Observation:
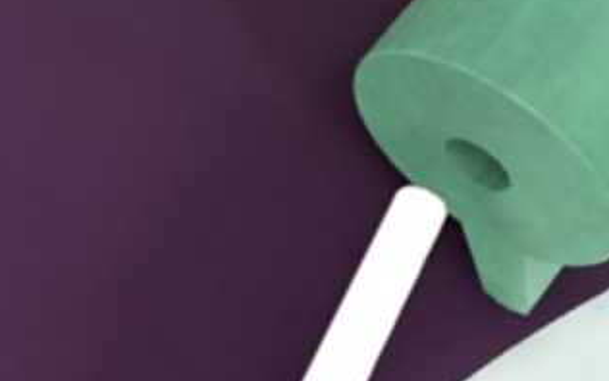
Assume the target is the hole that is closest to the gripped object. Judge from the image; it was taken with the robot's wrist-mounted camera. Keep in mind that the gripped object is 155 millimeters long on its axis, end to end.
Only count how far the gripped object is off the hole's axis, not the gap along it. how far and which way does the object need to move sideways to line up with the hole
3 mm right
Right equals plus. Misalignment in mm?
-3 mm
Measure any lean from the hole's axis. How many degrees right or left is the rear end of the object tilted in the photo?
11° right.
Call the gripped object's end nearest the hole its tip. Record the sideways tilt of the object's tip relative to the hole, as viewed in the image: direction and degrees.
Left, 11°
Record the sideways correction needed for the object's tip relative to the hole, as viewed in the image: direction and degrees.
Right, 11°
